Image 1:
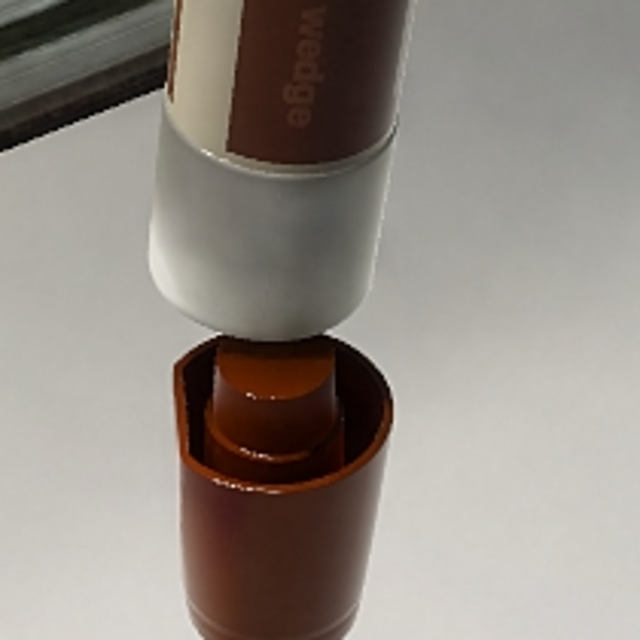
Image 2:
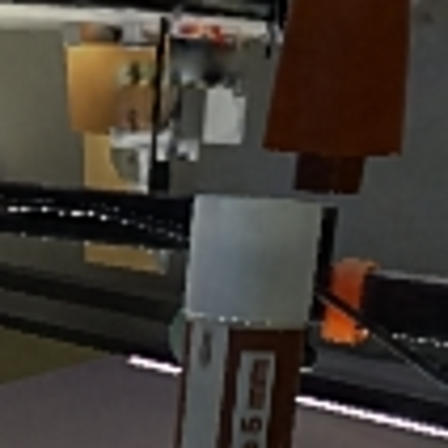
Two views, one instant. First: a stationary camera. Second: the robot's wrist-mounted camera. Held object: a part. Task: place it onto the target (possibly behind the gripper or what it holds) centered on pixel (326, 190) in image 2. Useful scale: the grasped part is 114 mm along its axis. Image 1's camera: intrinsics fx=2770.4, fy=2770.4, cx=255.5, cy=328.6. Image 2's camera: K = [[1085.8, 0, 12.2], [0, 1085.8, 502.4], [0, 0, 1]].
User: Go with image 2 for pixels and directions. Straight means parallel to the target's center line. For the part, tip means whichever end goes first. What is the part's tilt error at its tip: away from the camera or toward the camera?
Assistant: The tip is off by 6° away from the camera.
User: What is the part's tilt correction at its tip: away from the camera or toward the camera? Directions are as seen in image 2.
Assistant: The tip needs 6° toward the camera.
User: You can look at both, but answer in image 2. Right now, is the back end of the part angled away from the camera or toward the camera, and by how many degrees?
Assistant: Toward the camera, 6 degrees
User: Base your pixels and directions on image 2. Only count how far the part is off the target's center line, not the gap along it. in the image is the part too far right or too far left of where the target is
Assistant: too far left
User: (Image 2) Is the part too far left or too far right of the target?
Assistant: left
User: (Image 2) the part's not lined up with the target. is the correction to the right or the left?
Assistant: to the right
